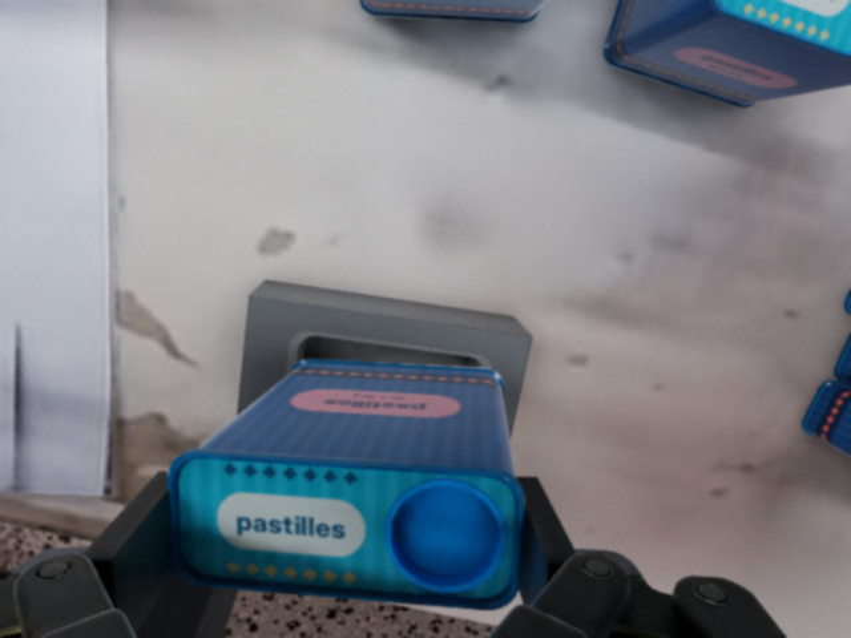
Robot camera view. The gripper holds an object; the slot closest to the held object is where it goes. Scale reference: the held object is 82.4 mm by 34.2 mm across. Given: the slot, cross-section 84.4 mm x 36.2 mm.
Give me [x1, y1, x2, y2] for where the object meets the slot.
[100, 168, 570, 638]
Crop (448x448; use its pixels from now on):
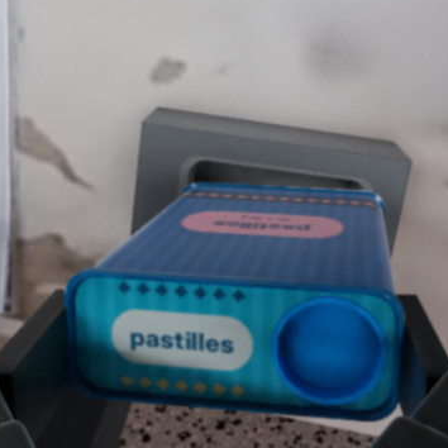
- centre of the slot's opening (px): x=275, y=206
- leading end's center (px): x=281, y=226
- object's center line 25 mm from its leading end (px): x=272, y=248
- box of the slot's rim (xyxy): [184, 160, 363, 249]
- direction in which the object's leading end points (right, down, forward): [0.08, -0.16, 0.98]
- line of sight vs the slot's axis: 21°
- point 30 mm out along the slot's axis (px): x=276, y=231
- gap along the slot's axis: 39.8 mm
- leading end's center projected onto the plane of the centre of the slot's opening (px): x=278, y=194
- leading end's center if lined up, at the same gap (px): x=277, y=240
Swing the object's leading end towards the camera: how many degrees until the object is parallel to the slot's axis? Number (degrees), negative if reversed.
+5
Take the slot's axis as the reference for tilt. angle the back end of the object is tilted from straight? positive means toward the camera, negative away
+5°
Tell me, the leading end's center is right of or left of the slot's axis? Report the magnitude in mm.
2.2 mm right
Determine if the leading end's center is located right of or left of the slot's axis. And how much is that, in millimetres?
2.2 mm right
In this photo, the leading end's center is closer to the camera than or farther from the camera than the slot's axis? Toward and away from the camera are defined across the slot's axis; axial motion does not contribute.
closer
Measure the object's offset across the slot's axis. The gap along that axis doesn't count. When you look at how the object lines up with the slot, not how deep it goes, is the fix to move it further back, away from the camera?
Yes
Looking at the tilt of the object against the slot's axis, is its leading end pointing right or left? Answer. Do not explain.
right
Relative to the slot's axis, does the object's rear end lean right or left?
left
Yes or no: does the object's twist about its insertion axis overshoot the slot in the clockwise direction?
No
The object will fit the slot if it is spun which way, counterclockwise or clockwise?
clockwise
